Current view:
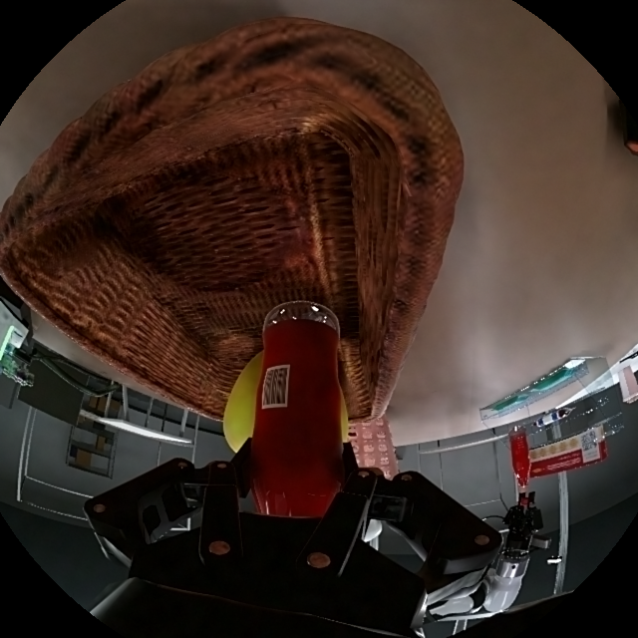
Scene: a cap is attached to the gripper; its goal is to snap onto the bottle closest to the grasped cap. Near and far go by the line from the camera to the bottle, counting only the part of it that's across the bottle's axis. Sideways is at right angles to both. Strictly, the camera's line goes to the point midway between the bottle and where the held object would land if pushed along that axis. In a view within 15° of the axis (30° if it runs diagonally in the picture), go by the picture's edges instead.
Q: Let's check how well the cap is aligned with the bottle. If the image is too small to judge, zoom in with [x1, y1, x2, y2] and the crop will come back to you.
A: [470, 430, 570, 530]
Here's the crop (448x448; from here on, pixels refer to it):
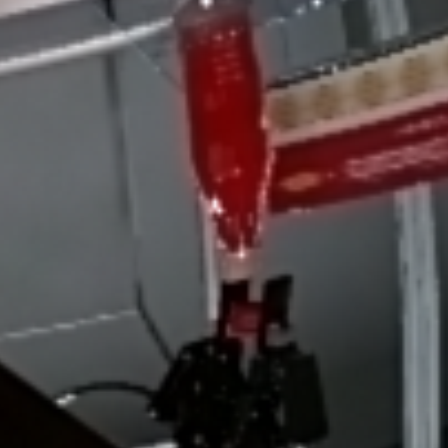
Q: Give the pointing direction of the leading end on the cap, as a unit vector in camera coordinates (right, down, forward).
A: [0.23, -0.88, 0.42]
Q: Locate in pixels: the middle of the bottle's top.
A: [241, 276]
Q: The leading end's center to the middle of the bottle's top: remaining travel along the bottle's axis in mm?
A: Unclear at this size: roughly 0 to 76 mm. A closer look would settle it.
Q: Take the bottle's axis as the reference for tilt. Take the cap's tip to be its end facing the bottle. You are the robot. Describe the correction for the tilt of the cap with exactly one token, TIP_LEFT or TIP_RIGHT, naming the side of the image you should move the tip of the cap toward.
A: TIP_LEFT
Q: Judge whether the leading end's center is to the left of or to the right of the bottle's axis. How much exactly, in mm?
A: Hard to tell from this view: probably between 2.0 mm left and 10.0 mm right. A closer look or another angle would help.
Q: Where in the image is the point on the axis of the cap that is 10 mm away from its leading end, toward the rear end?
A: [250, 320]
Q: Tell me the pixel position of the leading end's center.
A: [253, 304]
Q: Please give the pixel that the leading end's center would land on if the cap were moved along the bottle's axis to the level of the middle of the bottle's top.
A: [252, 275]
